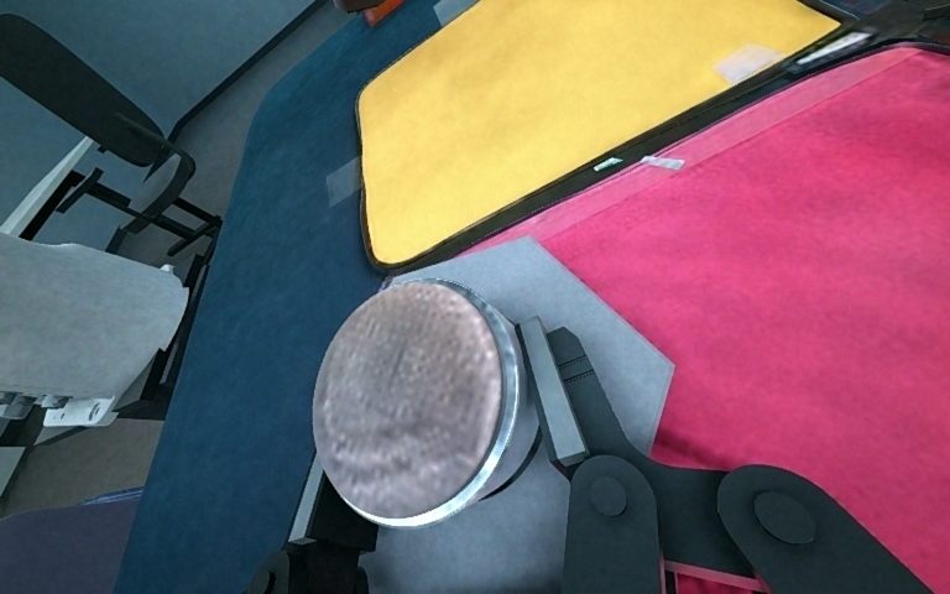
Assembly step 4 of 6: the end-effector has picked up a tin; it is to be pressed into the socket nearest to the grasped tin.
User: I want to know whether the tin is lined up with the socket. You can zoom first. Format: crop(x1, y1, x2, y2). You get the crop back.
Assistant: crop(310, 200, 640, 530)
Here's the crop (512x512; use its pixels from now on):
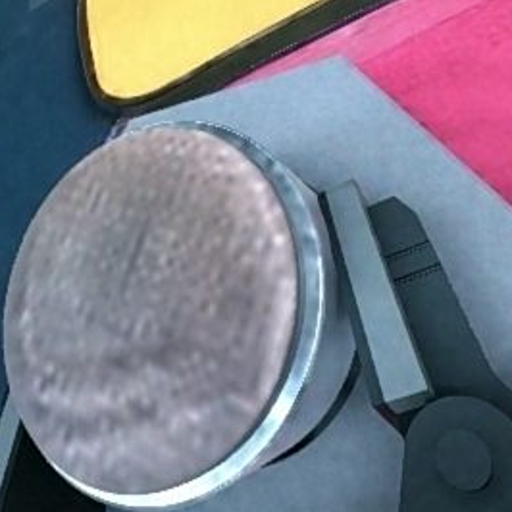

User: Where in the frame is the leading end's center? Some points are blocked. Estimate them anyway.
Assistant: (216, 298)

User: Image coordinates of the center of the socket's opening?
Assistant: (228, 301)

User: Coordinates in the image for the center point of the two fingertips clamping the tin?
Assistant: (208, 284)

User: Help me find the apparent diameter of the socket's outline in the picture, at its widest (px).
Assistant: 305 px

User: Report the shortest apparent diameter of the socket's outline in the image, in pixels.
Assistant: 253 px

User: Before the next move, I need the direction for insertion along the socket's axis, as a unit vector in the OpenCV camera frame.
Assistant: [0.42, 0.40, 0.81]

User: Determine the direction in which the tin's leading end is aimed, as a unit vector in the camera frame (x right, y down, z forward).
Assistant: [0.39, 0.33, 0.86]

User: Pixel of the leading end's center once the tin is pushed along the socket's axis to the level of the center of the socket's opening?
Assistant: (238, 304)

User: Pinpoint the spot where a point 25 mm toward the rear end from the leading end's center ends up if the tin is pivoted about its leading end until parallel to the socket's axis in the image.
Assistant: (140, 275)

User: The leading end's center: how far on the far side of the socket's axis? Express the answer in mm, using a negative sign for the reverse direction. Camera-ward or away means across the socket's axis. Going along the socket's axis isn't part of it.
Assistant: -3

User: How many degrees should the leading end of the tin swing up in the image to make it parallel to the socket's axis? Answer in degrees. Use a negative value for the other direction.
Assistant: -4

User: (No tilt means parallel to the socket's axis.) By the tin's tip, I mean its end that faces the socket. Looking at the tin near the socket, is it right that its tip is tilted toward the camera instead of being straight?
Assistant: No

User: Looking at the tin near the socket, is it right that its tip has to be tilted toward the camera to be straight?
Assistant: Yes
